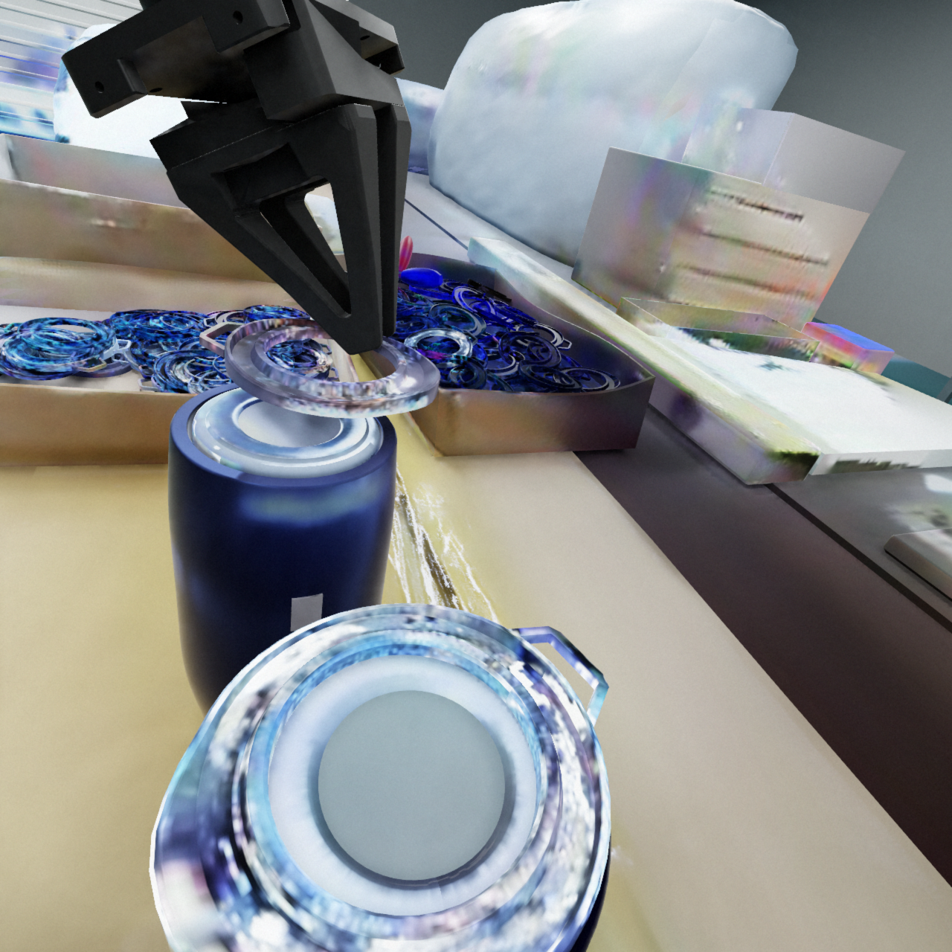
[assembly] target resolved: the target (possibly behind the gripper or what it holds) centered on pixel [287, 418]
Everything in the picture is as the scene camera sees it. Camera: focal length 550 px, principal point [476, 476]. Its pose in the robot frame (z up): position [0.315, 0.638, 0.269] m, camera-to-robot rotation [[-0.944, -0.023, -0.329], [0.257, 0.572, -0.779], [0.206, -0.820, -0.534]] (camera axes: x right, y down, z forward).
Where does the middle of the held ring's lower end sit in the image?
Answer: [326, 369]

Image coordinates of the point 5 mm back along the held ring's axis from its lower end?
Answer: [327, 356]

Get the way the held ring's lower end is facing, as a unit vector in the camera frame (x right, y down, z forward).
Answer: [-0.21, 0.82, 0.53]

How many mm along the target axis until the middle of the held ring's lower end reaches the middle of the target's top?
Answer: 9.8 mm

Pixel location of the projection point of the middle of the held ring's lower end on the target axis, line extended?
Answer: [288, 392]

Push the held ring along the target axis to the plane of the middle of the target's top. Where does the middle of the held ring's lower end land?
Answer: [324, 393]

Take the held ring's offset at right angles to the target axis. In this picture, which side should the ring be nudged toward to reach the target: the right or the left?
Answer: It should be nudged toward the left.

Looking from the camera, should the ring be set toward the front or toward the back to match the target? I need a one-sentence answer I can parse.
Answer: It should be set toward the front.

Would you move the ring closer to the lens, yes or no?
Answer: Yes

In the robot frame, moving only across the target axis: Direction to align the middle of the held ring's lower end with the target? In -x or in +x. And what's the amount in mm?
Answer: 12.8 mm +x

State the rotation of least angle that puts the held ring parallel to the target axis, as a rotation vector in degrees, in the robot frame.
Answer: [0, 0, 0]

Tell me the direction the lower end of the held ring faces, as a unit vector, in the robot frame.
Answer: [0.01, 0.00, -1.00]
